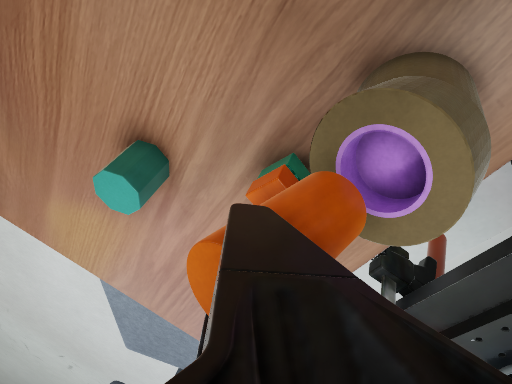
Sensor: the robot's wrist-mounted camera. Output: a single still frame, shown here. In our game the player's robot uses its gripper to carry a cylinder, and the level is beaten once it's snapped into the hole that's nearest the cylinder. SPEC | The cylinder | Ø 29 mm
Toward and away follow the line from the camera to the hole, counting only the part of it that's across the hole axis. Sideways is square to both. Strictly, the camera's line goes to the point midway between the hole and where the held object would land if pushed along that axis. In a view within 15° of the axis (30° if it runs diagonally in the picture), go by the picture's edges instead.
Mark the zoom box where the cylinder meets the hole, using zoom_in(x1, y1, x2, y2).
zoom_in(230, 70, 460, 300)
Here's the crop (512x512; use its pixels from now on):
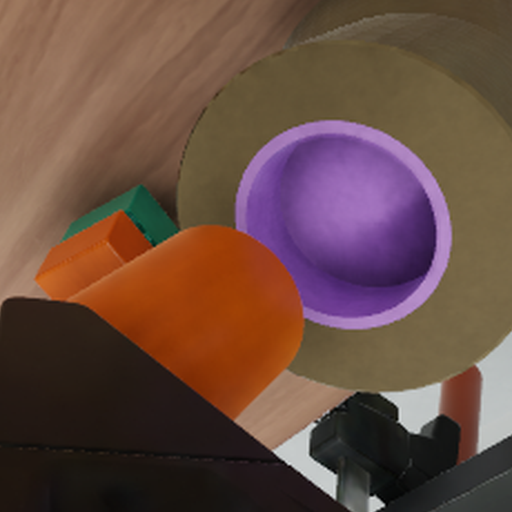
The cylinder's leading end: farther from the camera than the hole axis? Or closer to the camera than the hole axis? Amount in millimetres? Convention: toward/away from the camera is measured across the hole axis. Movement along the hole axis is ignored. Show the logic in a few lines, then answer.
Leading end at (223, 305), hole at (334, 228)
Gap along the axis ≈ 18.9 mm
Pushed straight in, it lands at (271, 266)
Its miss has a component of 71.9 px farther from the camera
Scale that way ≈ 4.92 px/mm
Offset = 71.9 / 4.92 = 14.6 mm
Final answer: farther, 14.6 mm
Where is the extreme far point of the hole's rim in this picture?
(270, 280)
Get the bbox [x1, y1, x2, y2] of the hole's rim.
[246, 133, 436, 317]
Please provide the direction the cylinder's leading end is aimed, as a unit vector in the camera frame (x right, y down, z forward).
[0.62, -0.34, 0.71]
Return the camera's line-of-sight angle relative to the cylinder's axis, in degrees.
36 degrees
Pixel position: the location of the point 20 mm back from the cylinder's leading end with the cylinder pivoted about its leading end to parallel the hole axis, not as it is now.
(162, 354)
